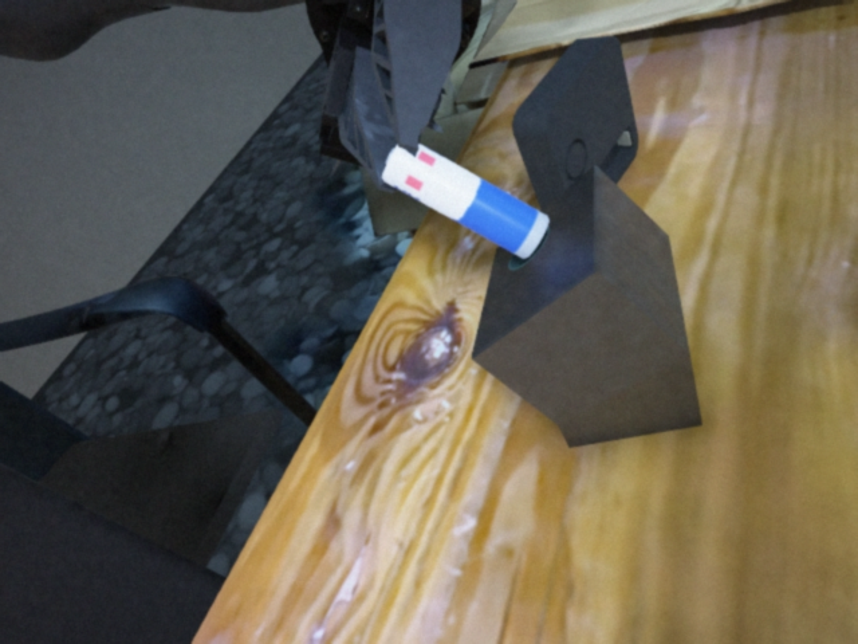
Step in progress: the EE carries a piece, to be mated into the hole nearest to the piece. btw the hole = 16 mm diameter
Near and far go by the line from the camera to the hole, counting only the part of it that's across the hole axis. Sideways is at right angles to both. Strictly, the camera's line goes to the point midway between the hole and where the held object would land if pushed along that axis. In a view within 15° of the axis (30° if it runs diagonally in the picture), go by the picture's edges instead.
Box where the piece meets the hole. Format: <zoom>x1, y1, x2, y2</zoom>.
<zoom>340, 50, 620, 330</zoom>
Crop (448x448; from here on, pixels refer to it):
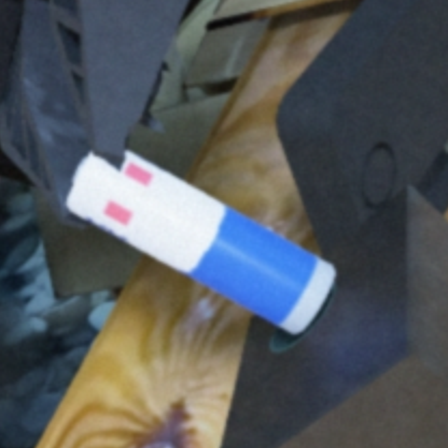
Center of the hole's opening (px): x=302, y=316
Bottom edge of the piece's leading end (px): x=296, y=336
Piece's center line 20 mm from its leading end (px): x=222, y=249
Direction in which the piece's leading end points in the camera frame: [0.88, 0.47, 0.09]
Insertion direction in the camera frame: [0.76, 0.58, 0.28]
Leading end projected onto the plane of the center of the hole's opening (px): x=324, y=309
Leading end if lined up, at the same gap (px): x=294, y=309

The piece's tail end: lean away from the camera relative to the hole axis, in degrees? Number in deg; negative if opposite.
9

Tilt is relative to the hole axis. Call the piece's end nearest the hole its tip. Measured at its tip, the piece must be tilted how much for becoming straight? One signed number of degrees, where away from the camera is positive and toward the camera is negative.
+9°

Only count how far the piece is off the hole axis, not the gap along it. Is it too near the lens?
Yes

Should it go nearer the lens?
No

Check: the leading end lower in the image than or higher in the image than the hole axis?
Higher

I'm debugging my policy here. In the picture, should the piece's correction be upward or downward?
Downward

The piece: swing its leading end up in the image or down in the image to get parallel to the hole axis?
Down

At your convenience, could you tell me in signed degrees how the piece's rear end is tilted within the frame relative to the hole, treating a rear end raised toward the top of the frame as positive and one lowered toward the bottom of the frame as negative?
-12°
